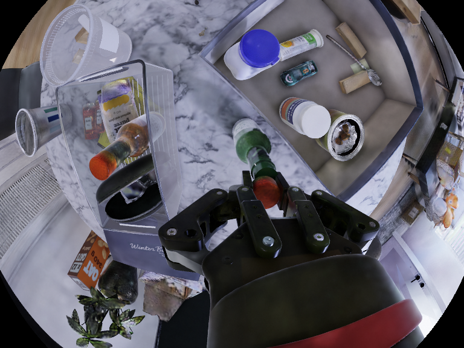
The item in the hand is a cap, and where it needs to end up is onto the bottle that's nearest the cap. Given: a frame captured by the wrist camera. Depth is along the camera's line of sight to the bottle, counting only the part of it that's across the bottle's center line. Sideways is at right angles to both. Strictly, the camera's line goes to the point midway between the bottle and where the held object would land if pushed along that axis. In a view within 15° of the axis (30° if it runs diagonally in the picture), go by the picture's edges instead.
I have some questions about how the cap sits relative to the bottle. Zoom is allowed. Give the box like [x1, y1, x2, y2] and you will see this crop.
[200, 150, 300, 250]
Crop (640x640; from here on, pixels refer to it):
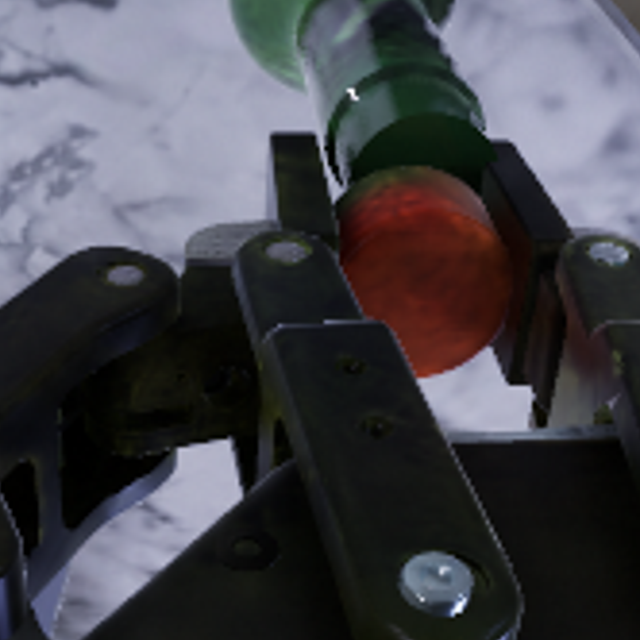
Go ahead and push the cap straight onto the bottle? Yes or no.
No. Tilt the cap's rear end 5° away from the camera, pivoting on its leading end. Move the cap 6.1 mm right and 5.2 mm toward the camera. Then guide it straight on.
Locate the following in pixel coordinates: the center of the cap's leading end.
[403, 247]
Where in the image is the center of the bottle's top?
[424, 183]
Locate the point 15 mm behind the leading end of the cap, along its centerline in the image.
[422, 301]
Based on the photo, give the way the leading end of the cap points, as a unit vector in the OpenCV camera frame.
[-0.01, -0.40, 0.92]
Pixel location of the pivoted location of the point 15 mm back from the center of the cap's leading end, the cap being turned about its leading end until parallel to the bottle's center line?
[424, 309]
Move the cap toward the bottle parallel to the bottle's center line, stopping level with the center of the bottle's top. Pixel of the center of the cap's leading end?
[396, 226]
